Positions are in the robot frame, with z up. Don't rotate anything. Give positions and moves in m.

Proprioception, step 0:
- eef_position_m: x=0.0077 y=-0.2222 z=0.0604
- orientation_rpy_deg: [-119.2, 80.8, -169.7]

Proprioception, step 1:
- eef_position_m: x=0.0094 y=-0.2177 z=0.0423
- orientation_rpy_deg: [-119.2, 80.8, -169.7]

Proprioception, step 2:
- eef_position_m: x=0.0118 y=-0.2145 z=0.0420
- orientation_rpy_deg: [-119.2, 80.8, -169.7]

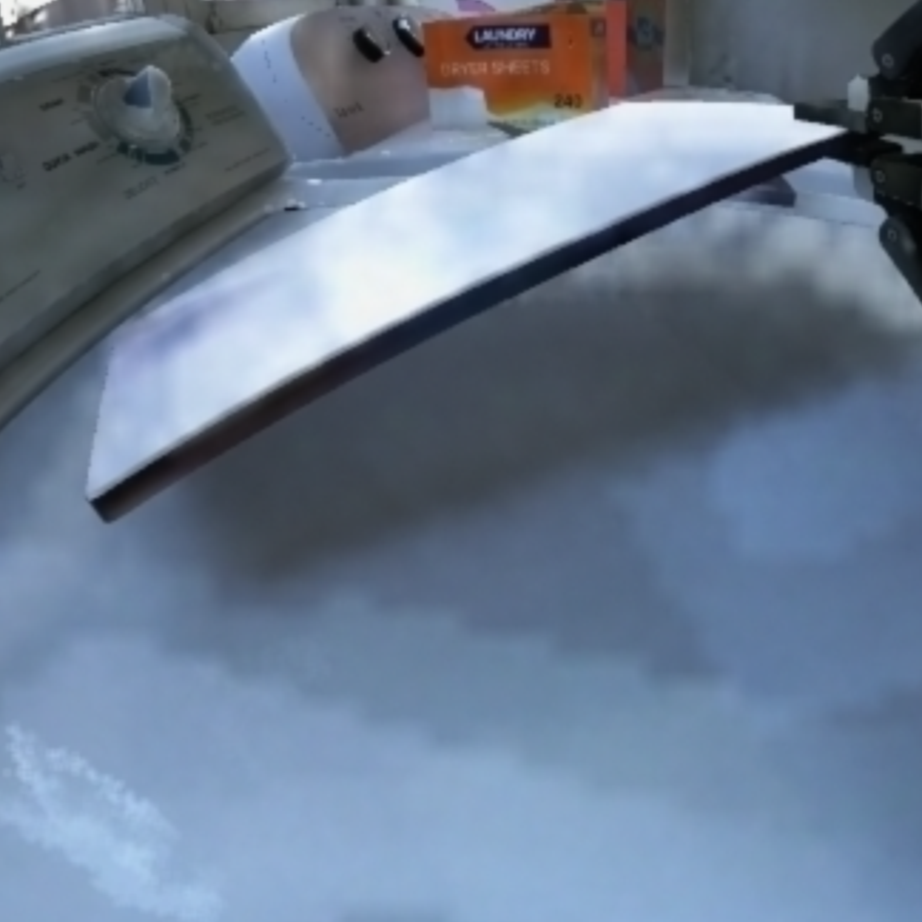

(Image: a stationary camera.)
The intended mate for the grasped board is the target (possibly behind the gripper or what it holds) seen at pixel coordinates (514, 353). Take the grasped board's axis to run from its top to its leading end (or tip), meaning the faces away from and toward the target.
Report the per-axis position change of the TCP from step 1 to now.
x=0.0024 y=0.0032 z=-0.0003
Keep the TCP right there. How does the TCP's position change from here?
x=0.0000 y=0.0000 z=0.0000
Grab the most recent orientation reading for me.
[-119.2, 80.8, -169.7]
